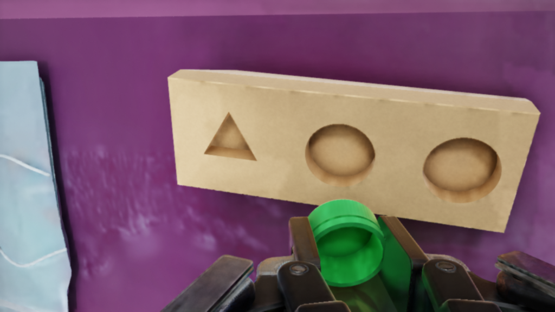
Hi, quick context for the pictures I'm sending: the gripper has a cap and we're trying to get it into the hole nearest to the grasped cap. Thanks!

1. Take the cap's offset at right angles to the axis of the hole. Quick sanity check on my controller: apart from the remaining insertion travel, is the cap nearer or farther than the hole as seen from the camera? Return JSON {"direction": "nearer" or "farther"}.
{"direction": "farther"}
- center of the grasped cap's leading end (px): (339, 228)
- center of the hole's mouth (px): (339, 156)
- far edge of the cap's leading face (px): (332, 256)
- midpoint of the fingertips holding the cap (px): (341, 239)
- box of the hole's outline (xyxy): [305, 123, 375, 186]
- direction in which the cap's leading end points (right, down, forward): [-0.05, -0.47, 0.88]
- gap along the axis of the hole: 0.0332 m
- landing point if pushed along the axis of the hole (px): (347, 186)
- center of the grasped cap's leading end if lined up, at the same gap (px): (329, 194)
